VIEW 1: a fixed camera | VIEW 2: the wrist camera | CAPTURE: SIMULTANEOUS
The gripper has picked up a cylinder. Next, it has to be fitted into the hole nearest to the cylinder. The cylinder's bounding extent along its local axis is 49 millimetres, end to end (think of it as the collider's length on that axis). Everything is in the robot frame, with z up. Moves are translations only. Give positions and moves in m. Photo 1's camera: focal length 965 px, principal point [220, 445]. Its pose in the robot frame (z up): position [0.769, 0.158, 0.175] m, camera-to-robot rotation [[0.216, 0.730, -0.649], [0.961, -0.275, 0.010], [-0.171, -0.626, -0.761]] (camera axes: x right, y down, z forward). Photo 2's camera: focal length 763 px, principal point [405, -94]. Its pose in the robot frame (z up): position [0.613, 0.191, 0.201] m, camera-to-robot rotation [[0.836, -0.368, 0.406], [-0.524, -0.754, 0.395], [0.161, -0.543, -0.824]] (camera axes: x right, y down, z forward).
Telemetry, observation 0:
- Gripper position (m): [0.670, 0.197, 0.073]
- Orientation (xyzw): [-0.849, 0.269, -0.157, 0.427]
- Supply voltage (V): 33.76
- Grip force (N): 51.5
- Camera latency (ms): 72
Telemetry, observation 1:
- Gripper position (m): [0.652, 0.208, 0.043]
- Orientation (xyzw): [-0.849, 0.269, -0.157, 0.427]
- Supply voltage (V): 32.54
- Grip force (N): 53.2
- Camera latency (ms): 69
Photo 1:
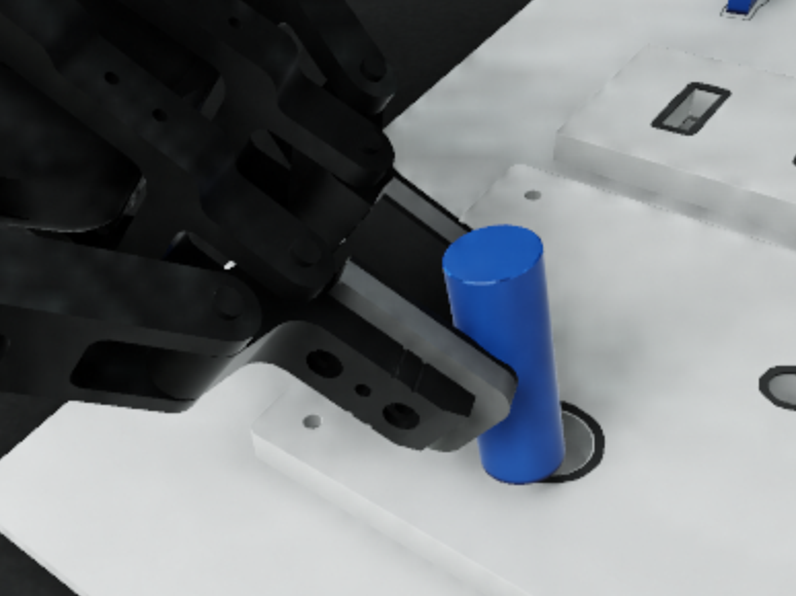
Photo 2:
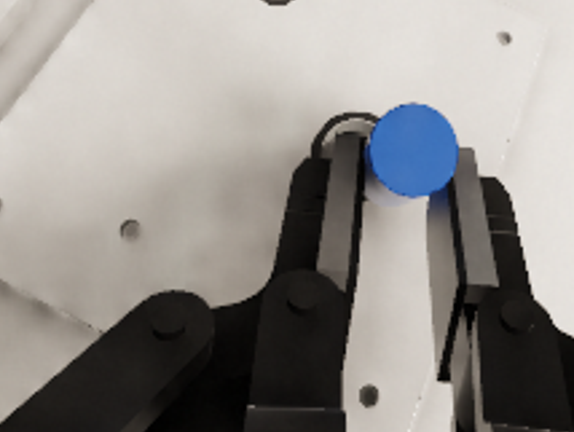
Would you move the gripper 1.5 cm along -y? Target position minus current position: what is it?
[0.000, -0.015, 0.000]
